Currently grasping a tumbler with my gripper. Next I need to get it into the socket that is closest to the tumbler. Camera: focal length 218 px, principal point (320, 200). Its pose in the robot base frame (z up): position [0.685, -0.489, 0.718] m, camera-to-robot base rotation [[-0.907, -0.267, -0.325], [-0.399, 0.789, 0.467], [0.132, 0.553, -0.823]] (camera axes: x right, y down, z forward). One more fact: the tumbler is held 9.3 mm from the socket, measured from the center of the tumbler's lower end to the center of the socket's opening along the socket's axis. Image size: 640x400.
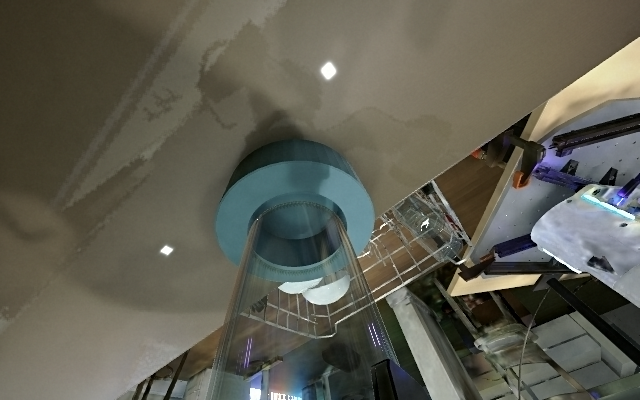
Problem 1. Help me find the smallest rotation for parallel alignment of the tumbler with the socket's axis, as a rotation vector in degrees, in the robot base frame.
[0, 0, 0]
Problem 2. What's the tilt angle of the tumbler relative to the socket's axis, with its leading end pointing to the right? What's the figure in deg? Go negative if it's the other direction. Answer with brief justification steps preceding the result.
Leading end at (298, 240)
50 mm back along its center line: (302, 310)
If it were straight, that would be at (303, 310)
The difference has a component of 0.2 px to the left
At about 2.02 px/mm, that's 0.2 / 2.02 = 0.1 mm
Its tail end leans asin(0.1 / 50) = 0° that way
Final answer: 0
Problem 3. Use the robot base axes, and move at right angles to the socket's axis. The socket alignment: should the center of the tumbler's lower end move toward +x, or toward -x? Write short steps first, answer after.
Move to the right ≈ 0.7 mm, along [-0.92, -0.40, 0.00]
Move away from the viewer ≈ 2.9 mm, along [-0.40, 0.92, 0.00]
x: 0.7 × -0.92 + 2.9 × -0.4 = -1.8 mm
Final answer: -x
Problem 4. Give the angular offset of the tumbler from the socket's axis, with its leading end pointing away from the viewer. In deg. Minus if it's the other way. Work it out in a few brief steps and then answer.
If it were straight, the tumbler would be seen about 44° from end-on
It's seen about 44° from end-on
Its tail end leans 44 - 44 = 0°
Final answer: 0
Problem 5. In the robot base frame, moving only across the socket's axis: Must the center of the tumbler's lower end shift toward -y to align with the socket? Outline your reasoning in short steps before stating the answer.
Move to the right ≈ 0.7 mm, along [-0.92, -0.40, 0.00]
Move away from the viewer ≈ 2.9 mm, along [-0.40, 0.92, 0.00]
y: 0.7 × -0.4 + 2.9 × 0.92 = 2.4 mm
Final answer: no
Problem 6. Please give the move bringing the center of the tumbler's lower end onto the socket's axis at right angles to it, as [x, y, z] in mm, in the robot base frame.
[-1.9, 2.4, 0.0]
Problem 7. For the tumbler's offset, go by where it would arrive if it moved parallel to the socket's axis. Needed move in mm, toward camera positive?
-2.9 mm
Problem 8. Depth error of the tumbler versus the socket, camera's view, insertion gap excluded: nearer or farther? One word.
nearer
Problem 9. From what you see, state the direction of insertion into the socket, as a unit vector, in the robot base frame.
[0.00, 0.00, -1.00]
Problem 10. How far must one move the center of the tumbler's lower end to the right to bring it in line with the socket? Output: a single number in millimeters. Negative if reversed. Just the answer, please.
0.7
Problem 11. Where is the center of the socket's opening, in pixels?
(298, 233)
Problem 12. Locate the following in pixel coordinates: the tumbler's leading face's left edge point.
(249, 244)
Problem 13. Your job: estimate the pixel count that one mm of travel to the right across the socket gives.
1.4
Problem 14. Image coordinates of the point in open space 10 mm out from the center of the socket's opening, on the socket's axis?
(299, 243)
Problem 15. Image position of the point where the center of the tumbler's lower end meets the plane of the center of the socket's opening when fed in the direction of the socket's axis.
(297, 230)
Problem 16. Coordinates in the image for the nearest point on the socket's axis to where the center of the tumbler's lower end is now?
(299, 243)
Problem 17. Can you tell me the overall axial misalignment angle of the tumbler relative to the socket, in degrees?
0°
